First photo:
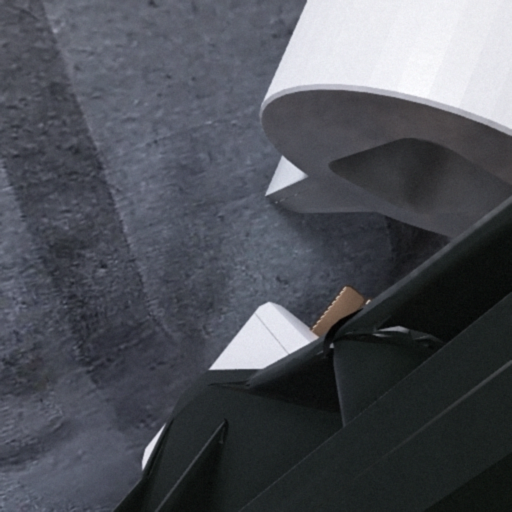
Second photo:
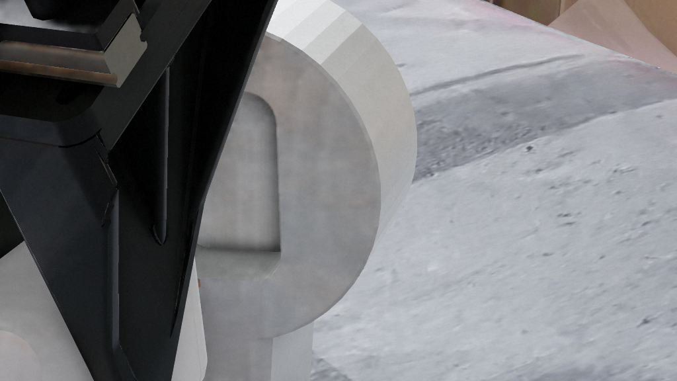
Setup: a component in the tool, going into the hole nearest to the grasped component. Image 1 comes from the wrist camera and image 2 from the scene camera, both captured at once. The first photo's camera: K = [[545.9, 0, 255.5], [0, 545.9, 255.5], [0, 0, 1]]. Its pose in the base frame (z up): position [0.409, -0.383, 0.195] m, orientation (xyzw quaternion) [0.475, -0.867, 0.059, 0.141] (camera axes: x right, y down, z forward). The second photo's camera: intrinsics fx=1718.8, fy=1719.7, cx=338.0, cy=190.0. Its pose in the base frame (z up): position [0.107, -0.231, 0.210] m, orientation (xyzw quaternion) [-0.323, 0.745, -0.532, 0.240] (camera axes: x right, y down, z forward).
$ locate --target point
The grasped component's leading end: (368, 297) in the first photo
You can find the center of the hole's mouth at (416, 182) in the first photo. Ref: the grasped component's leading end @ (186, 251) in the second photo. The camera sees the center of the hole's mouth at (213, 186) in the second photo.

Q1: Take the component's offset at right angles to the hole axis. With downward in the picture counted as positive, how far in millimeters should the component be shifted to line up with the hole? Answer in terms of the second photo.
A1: -5.1 mm
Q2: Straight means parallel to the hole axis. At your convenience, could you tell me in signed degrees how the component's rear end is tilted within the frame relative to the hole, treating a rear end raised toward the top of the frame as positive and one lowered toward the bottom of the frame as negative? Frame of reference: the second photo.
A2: -9°
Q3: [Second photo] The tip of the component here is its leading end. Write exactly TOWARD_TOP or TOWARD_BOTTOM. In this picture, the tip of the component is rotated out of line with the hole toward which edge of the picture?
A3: TOWARD_TOP
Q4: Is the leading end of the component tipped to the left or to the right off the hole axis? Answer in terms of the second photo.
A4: right
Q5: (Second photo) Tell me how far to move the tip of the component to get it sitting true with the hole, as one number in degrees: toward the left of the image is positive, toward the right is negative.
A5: 14°
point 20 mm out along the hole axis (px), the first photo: (381, 268)
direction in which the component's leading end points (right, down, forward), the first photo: [0.63, -0.78, 0.01]
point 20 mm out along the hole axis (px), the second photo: (183, 216)
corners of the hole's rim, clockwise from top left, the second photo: (144, 86), (275, 92), (281, 283), (155, 274)
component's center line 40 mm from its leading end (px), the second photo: (71, 351)
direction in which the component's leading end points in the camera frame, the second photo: [0.46, -0.43, 0.78]
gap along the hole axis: 26.0 mm
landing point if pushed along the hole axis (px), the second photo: (225, 209)
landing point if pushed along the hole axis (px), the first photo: (411, 189)
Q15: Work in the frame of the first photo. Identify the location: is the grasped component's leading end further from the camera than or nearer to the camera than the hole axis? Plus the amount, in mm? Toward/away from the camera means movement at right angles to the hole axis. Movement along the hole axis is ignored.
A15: further, 5.7 mm
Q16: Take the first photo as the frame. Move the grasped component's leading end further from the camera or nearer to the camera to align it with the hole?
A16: nearer
